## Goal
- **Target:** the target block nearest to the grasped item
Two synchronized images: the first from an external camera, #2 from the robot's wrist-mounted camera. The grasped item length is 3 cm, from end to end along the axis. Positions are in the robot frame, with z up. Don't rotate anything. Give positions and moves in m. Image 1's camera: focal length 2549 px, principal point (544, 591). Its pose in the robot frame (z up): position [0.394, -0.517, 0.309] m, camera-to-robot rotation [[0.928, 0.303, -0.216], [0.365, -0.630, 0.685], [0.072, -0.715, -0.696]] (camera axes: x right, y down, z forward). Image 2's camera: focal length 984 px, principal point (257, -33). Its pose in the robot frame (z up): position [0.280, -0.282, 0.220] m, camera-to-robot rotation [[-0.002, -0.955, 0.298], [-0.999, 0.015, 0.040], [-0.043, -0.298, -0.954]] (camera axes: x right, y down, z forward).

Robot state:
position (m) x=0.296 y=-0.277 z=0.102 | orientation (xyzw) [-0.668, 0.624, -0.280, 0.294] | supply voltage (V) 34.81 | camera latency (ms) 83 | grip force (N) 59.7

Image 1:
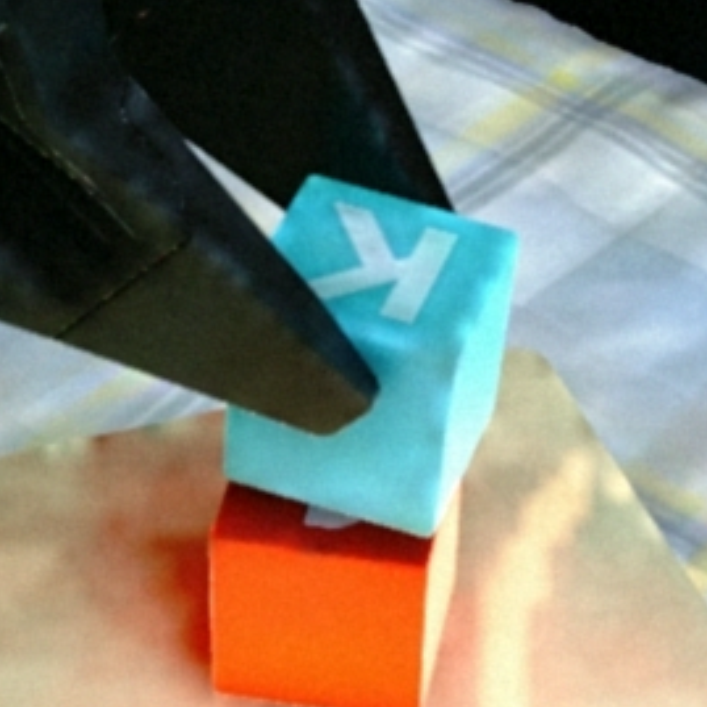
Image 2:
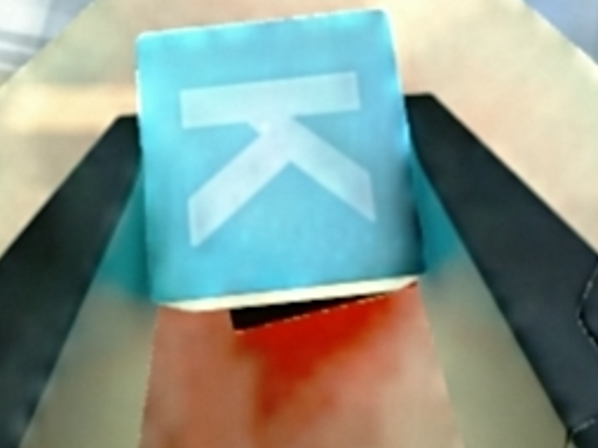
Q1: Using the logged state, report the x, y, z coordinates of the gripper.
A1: x=0.296 y=-0.277 z=0.102
